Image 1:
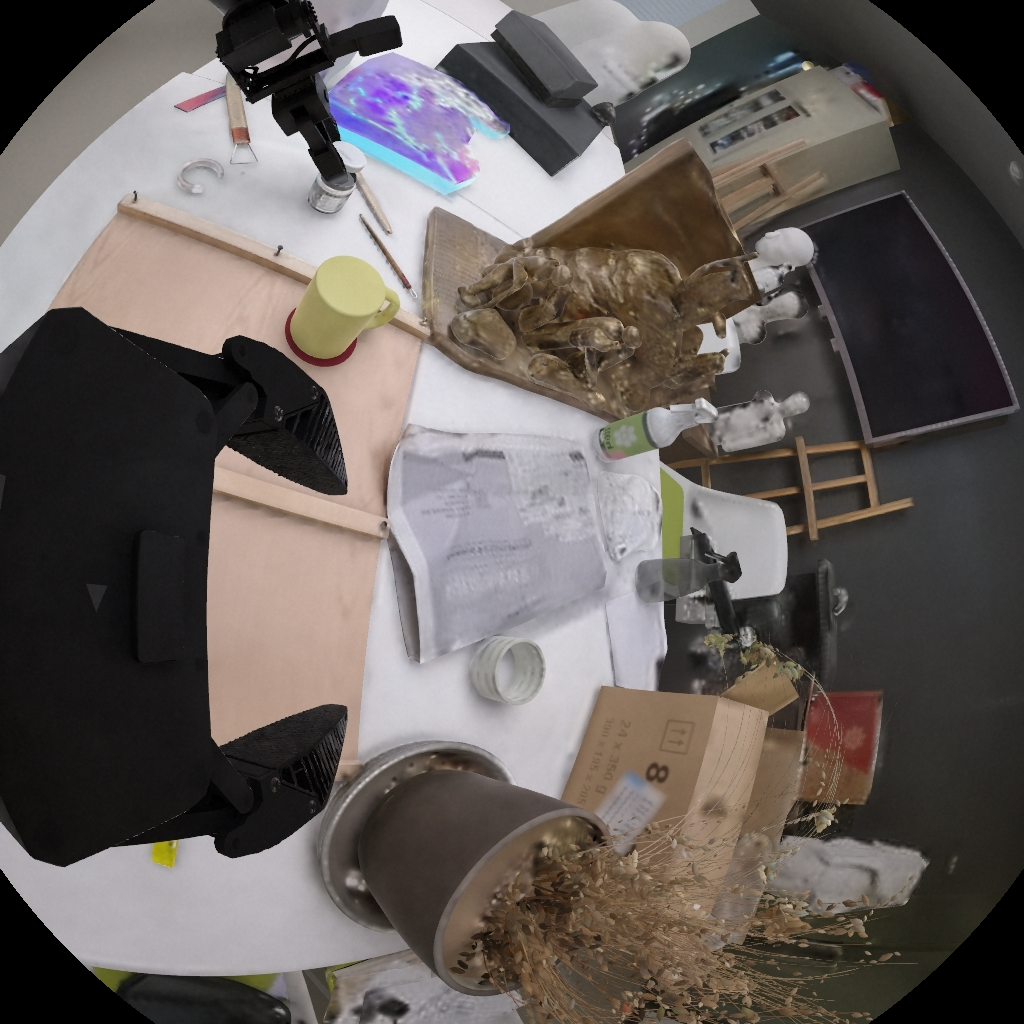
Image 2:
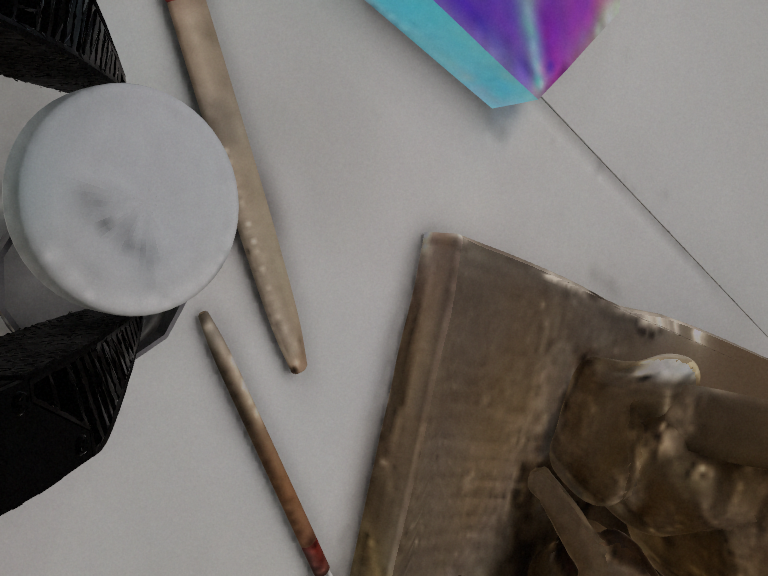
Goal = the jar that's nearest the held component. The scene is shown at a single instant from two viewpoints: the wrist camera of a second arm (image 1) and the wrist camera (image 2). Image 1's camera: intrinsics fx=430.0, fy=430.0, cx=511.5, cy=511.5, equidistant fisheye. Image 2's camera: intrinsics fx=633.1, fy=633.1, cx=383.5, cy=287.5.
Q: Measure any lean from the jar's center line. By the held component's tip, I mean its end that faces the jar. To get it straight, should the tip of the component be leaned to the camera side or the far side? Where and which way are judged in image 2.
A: Lean it 8° to the far side.
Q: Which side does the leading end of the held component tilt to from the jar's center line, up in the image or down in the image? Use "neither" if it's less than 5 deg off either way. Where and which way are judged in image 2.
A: neither
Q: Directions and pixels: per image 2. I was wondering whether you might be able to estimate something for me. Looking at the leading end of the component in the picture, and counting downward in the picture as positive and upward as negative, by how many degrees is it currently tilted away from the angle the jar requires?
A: +2°
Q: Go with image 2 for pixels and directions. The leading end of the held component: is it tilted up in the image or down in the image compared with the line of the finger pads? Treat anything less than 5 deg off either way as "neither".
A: neither
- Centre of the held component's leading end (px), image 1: [344, 159]
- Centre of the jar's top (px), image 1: [340, 174]
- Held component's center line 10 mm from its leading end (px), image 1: [348, 154]
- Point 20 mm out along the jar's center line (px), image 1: [346, 164]
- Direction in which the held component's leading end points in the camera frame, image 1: [-0.75, 0.20, 0.63]
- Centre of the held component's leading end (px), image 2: [125, 202]
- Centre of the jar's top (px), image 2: [102, 279]
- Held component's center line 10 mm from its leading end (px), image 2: [143, 202]
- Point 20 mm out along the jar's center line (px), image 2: [126, 286]
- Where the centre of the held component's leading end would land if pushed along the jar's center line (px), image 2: [108, 202]
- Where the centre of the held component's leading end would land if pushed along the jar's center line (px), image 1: [340, 165]
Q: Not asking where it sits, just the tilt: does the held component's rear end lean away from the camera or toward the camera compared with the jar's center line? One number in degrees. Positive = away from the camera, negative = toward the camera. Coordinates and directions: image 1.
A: 4
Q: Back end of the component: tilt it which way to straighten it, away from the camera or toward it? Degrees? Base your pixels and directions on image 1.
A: Toward the camera, 4°
